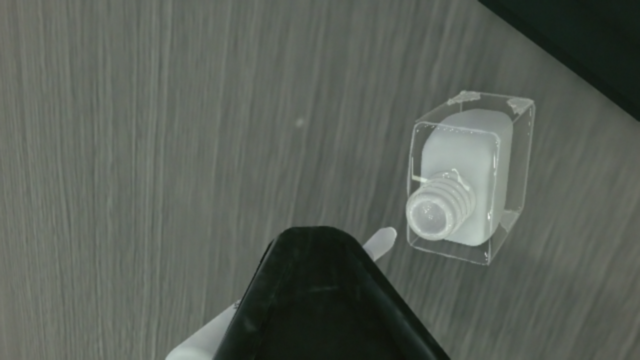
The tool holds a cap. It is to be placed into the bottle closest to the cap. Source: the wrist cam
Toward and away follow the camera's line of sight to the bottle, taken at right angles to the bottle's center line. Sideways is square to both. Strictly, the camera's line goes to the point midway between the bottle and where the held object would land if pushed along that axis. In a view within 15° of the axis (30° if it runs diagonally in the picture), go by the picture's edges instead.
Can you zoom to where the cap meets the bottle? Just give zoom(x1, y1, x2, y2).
zoom(330, 170, 460, 300)
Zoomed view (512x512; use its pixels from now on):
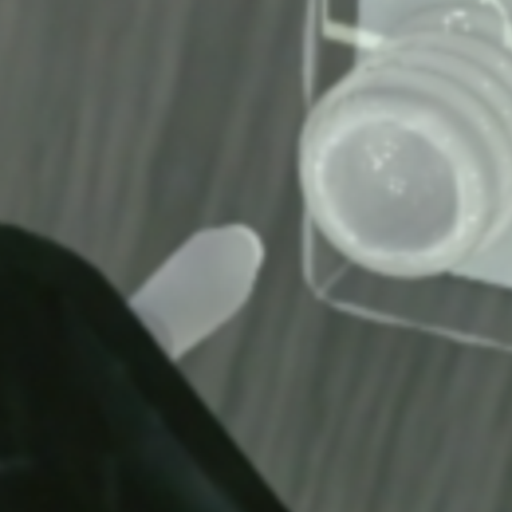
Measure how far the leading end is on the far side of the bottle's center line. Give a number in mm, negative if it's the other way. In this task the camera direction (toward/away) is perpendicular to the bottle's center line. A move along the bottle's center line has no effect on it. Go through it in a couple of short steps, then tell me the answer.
Leading end at (244, 246), bottle at (388, 190)
Gap along the axis ≈ 7.0 mm
Pushed straight in, it lands at (300, 193)
Its miss has a component of 64.0 px to the far side
Scale that way ≈ 15.8 px/mm
Offset = 64.0 / 15.8 = 4.1 mm
=> +4.1
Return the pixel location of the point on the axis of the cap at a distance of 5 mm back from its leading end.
(201, 285)
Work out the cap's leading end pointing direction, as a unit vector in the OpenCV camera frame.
[0.52, -0.32, 0.79]
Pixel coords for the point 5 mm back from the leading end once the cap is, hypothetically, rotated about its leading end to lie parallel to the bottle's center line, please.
(201, 287)
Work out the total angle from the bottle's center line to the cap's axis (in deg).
1°
